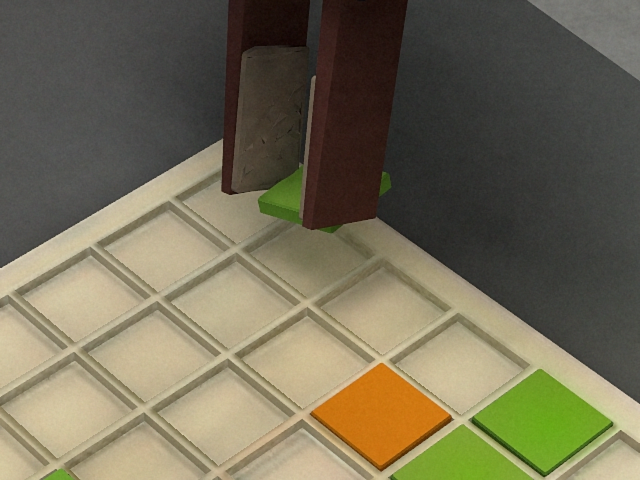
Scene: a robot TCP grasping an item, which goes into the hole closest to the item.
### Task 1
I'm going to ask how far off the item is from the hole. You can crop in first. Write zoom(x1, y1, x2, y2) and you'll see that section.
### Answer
zoom(180, 90, 450, 360)
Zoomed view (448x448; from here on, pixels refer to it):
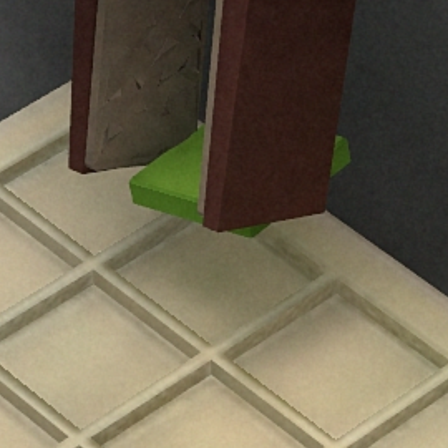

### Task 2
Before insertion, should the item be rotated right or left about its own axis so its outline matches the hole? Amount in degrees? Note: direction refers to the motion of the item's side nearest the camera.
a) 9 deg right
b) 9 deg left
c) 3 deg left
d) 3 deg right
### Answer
b

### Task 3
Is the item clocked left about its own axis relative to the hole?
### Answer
no

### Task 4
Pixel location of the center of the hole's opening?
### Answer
x=215, y=267

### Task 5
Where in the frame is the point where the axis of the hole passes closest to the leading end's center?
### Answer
x=215, y=182

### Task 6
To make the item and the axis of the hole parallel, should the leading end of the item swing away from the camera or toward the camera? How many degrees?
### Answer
away, 12 deg

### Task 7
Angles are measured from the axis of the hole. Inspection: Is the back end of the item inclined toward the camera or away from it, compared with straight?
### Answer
The back end is inclined 12° away from the camera.

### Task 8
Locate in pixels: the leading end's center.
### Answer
x=241, y=181

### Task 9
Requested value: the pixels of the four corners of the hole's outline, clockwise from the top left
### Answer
x=103, y=262, x=220, y=190, x=328, y=271, x=209, y=347

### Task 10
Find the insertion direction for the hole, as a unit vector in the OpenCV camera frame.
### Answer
[-0.01, 0.72, 0.69]

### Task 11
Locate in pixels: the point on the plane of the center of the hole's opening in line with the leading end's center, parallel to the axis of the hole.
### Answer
x=241, y=265

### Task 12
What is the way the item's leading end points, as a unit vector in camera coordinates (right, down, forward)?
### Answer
[0.17, 0.84, 0.52]

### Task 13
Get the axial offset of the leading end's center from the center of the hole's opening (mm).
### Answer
19.3 mm
